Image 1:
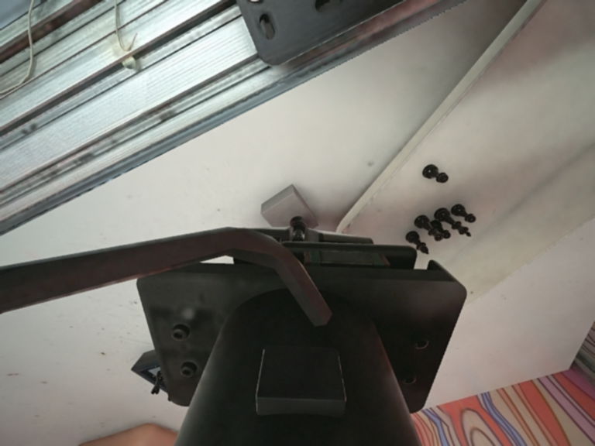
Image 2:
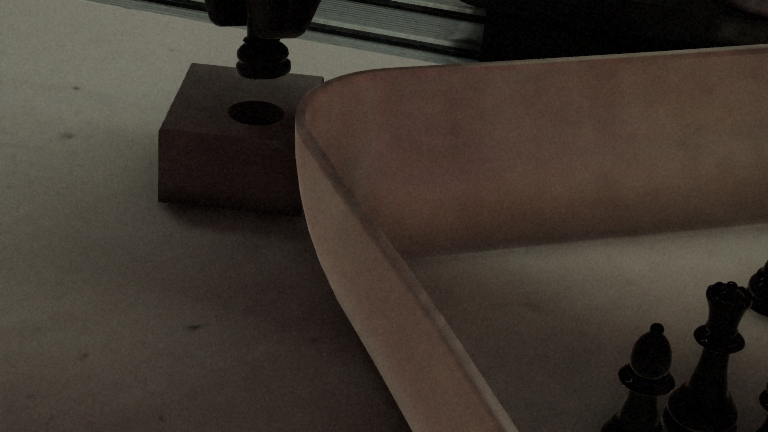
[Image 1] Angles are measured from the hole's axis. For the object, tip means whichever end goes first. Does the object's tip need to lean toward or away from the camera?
It needs to lean toward the camera.

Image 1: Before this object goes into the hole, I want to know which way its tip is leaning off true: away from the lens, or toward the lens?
Away from the lens

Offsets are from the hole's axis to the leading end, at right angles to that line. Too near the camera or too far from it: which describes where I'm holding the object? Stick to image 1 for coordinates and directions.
Too near the camera.

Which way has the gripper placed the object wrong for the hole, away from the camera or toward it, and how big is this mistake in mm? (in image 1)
Toward the camera, 2.0 mm.

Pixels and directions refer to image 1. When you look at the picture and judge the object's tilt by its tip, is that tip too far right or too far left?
The tip is too far right.
